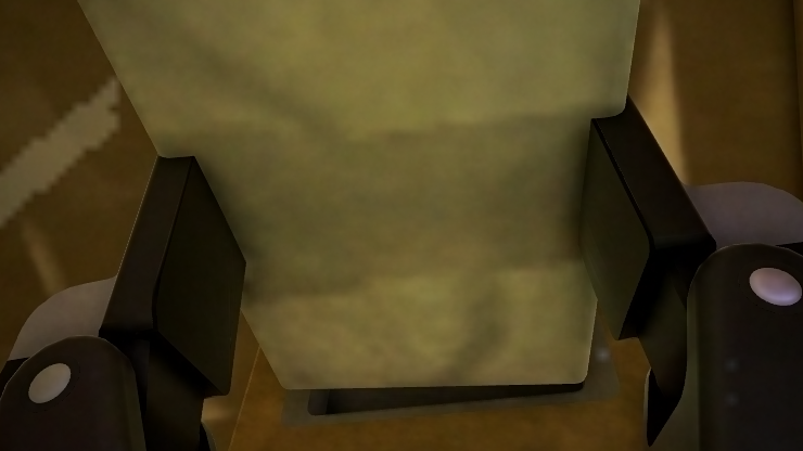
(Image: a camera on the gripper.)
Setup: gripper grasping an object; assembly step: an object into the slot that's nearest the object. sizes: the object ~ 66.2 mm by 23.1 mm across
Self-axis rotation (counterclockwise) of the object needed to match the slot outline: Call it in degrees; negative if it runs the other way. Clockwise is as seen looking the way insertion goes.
0.4
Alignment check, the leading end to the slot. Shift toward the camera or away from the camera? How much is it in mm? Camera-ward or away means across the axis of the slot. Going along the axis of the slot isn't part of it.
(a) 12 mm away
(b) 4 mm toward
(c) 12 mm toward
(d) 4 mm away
d
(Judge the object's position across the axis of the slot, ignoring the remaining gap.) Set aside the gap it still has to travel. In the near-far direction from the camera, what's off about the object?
It's too near the camera.
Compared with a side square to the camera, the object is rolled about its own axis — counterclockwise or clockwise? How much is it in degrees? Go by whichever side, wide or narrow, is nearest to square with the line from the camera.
clockwise, 10.2°
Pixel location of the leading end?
(428, 346)
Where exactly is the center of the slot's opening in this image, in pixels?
(437, 359)
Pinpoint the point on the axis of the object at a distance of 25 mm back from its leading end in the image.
(415, 272)
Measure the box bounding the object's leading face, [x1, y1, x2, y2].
[281, 302, 587, 393]
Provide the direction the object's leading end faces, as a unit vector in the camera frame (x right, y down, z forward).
[0.15, 0.75, 0.64]
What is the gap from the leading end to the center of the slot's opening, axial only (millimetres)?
12 mm
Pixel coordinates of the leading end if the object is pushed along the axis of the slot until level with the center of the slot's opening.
(440, 374)
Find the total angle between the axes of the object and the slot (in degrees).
7.6°
